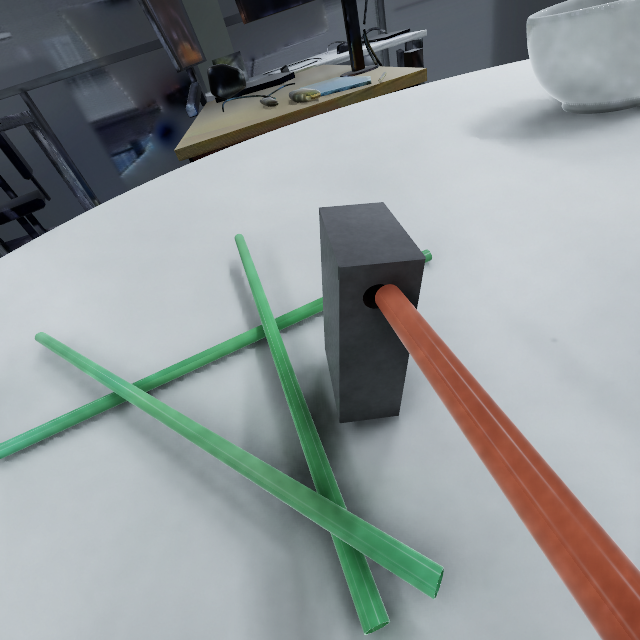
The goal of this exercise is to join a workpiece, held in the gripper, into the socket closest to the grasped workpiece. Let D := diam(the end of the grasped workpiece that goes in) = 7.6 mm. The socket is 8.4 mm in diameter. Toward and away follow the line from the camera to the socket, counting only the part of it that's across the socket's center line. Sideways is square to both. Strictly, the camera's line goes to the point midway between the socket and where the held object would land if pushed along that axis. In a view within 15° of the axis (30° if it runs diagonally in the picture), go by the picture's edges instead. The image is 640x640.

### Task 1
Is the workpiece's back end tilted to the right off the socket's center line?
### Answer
Yes
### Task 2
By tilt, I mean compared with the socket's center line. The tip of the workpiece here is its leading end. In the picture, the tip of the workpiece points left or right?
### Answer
left
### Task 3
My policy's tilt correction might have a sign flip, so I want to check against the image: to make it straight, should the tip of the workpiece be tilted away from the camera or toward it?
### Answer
The tip should be tilted toward the camera.
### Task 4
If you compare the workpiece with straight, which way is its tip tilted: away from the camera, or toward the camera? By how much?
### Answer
Away from the camera, 5 degrees
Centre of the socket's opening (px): [377, 296]
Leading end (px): [387, 296]
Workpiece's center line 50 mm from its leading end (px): [496, 438]
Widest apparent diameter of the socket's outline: 30 px
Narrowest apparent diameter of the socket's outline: 23 px
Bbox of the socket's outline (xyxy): [362, 284, 391, 308]
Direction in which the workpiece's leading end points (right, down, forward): [-0.18, -0.51, 0.84]
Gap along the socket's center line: 1 mm
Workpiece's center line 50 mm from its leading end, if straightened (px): [469, 463]
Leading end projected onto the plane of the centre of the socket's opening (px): [386, 294]
